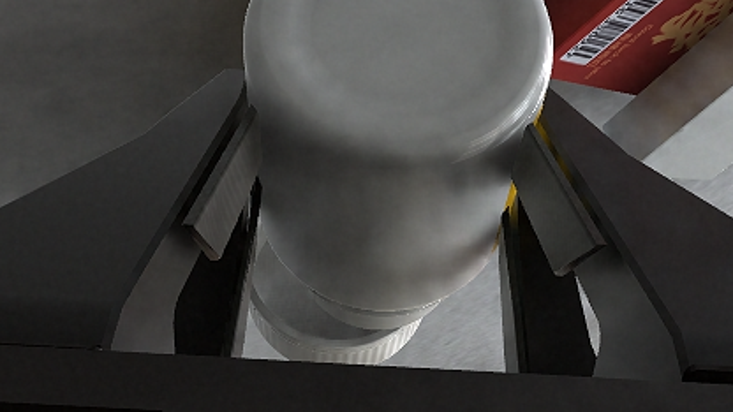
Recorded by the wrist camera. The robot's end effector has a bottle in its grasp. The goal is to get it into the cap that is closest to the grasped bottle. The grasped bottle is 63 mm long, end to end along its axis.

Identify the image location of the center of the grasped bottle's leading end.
(377, 255)
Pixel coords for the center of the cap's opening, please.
(338, 253)
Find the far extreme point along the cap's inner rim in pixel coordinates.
(345, 173)
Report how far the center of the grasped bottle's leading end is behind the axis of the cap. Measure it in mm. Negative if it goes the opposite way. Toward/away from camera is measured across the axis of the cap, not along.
-2.8
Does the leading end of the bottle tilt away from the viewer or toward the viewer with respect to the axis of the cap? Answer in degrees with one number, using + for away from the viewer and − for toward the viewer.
-1
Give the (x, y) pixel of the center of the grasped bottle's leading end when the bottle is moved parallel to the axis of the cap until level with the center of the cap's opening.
(375, 272)
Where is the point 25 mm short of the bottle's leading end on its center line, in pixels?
(384, 180)
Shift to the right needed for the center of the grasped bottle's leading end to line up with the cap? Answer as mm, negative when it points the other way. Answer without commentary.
-6.3
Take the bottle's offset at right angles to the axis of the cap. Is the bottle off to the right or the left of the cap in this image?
The right
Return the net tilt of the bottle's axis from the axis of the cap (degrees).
1
